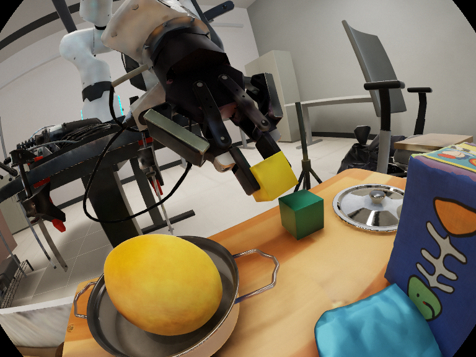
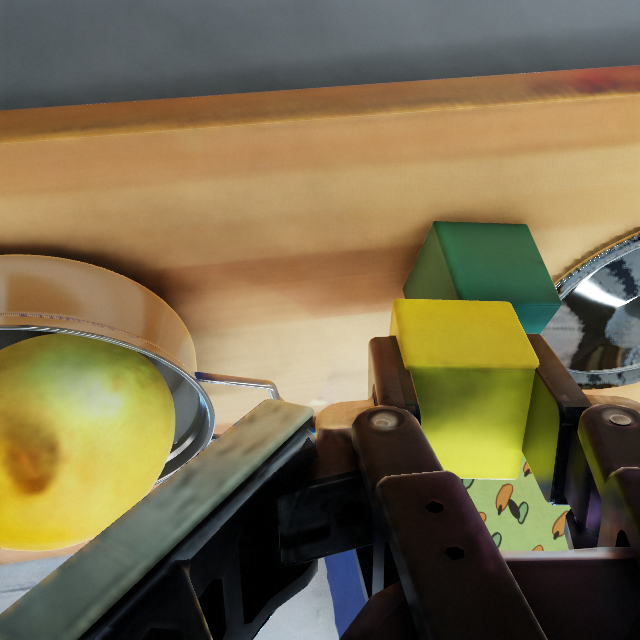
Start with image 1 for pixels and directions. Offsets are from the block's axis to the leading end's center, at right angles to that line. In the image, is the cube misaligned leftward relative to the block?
Yes

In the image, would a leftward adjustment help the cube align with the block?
No

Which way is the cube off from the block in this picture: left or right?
left

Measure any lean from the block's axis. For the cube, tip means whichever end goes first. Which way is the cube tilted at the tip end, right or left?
Right

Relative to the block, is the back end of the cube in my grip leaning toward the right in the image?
No

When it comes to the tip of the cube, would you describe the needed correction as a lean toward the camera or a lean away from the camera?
Away
